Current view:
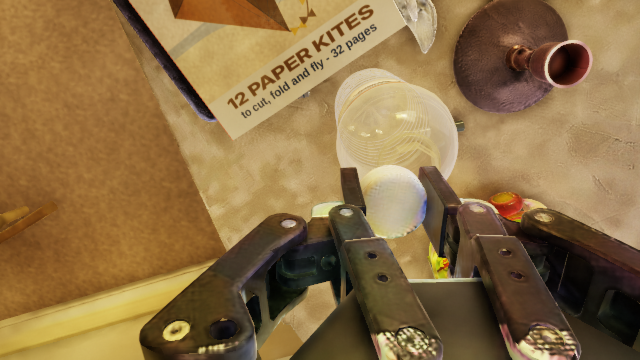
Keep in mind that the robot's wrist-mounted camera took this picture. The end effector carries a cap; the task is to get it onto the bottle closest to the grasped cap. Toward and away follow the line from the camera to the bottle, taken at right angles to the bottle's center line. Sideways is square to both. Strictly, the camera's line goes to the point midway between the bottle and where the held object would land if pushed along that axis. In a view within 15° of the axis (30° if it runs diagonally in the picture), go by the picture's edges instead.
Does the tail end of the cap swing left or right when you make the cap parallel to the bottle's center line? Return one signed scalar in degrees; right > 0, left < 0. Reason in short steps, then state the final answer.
Leading end at (388, 197)
10 mm back along its center line: (392, 207)
If it were straight, that would be at (392, 207)
The difference has a component of 0.6 px right
At about 2.53 px/mm, that's 0.6 / 2.53 = 0.2 mm
Its tail end leans asin(0.2 / 10) = 1° that way, so its leading end points left
=> -1
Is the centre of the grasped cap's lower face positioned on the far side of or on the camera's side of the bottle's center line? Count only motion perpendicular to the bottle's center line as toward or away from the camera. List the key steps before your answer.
Leading end at (388, 197), bottle at (413, 171)
Gap along the axis ≈ 10.9 mm
Pushed straight on, it lands at (384, 188)
Its miss has a component of 2.7 px away from the camera
Scale that way ≈ 2.1 px/mm
Offset = 2.7 / 2.1 = 1.3 mm
=> Far side
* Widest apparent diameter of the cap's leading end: 70 px
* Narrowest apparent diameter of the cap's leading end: 63 px
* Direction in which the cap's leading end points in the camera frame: [-0.02, -0.34, 0.94]
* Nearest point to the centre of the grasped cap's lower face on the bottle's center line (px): (418, 179)
